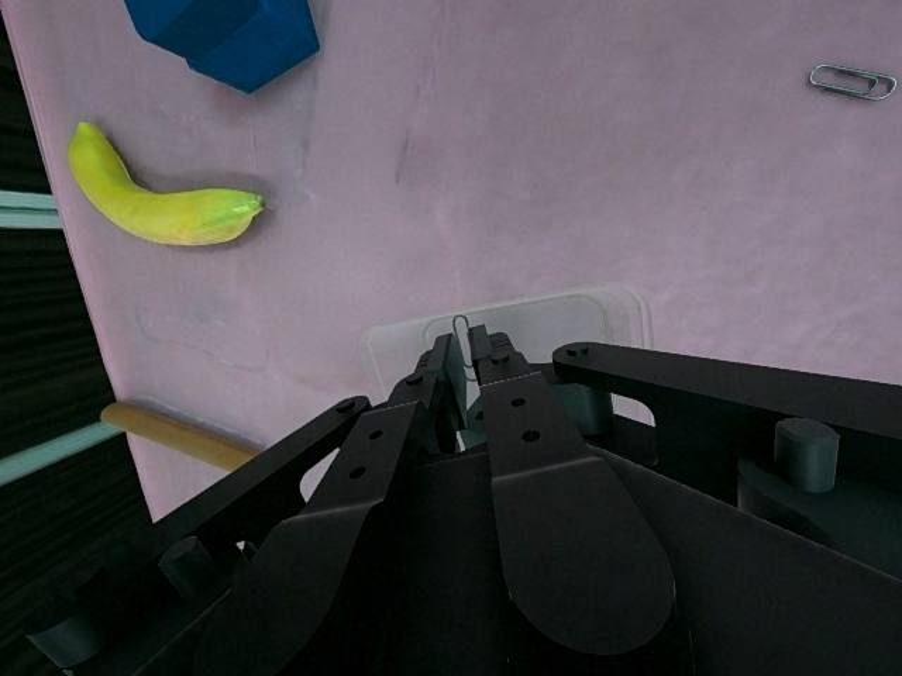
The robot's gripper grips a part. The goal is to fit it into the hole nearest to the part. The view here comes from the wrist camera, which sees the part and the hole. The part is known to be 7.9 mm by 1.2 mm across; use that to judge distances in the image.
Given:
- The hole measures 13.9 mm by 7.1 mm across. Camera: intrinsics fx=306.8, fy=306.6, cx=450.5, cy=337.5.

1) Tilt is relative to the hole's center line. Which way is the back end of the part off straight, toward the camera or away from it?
Away from the camera, by 12°.
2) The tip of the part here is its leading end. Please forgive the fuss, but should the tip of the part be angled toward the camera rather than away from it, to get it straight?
No
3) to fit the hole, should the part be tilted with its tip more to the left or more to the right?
right
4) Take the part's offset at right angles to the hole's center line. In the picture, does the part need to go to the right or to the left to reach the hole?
It needs to go to the right.
